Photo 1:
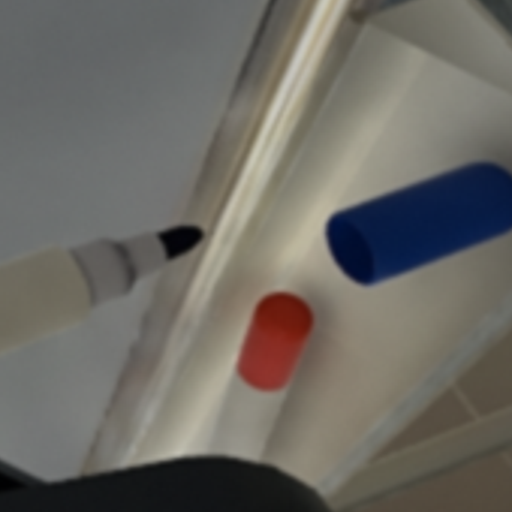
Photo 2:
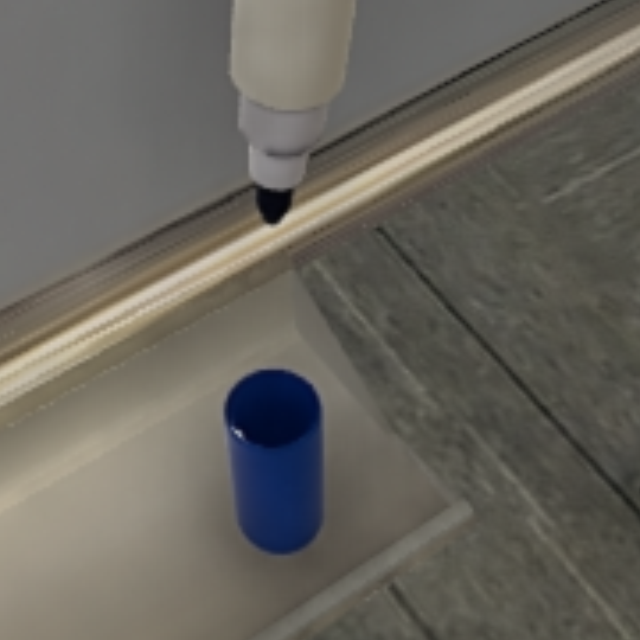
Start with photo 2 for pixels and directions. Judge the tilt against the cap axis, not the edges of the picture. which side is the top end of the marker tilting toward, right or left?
right

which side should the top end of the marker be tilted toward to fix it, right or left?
left

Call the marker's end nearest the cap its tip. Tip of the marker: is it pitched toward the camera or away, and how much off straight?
Toward, 2°

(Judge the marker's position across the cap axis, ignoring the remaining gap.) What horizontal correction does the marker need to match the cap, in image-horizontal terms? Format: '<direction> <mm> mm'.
left 1 mm

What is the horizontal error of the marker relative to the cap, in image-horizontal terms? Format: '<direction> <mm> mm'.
right 1 mm

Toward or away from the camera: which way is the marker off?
Away from the camera

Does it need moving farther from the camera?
No.

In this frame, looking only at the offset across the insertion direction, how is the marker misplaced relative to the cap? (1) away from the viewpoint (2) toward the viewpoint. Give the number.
1
